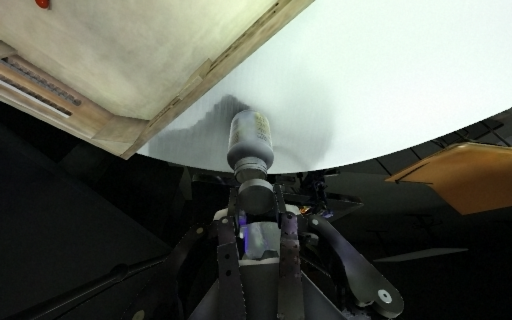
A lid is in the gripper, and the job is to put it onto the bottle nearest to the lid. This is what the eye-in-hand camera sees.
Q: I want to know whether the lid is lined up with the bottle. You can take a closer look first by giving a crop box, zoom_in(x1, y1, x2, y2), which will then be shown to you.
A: zoom_in(210, 130, 310, 230)
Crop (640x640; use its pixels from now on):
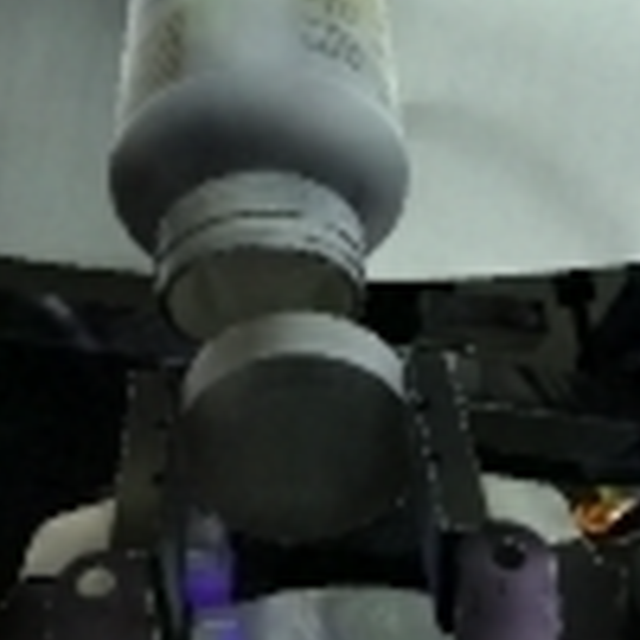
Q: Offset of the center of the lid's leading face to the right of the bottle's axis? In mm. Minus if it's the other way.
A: 5.5
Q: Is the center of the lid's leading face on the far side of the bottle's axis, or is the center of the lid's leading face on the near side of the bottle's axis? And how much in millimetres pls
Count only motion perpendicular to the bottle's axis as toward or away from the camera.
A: far side, 12.5 mm
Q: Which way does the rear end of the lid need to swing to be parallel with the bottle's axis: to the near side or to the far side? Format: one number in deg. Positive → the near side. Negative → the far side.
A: -22
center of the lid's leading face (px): (295,408)
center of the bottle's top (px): (261,306)
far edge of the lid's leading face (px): (297,496)
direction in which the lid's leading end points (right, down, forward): [-0.03, -0.45, 0.89]
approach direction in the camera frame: [-0.03, -0.75, 0.66]
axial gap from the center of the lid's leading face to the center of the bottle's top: 12.8 mm
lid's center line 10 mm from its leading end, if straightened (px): (297,463)
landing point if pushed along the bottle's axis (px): (293,345)
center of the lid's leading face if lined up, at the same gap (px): (261,371)
